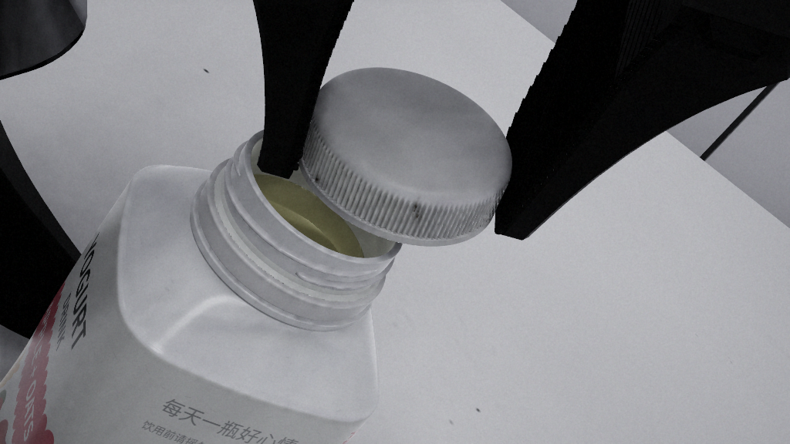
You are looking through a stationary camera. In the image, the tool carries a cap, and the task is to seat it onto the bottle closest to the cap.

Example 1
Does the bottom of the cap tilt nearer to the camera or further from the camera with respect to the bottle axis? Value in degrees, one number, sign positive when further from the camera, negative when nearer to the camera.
8.6
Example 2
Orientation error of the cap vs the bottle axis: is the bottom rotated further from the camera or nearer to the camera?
further
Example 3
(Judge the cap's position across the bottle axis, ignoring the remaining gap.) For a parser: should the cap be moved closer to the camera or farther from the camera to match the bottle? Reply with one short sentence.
It should be moved closer to the camera.
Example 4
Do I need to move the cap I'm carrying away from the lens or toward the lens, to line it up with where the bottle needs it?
I need to move it toward the lens.
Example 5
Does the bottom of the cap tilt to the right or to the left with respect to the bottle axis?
right
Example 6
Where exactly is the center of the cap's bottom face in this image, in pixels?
(397, 174)
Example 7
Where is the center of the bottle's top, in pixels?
(327, 192)
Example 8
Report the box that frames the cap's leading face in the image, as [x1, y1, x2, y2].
[296, 108, 495, 247]
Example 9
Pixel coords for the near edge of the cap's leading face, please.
(360, 229)
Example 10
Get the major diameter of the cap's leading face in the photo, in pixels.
209 px
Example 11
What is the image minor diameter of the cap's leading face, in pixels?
123 px
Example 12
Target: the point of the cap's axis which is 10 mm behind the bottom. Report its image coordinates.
(414, 133)
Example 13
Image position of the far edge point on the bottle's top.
(356, 157)
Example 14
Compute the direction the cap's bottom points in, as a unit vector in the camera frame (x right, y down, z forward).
[-0.31, 0.72, 0.62]
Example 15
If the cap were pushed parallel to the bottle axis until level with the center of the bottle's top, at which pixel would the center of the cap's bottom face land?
(373, 204)
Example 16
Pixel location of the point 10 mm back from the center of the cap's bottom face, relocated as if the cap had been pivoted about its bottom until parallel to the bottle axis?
(426, 137)
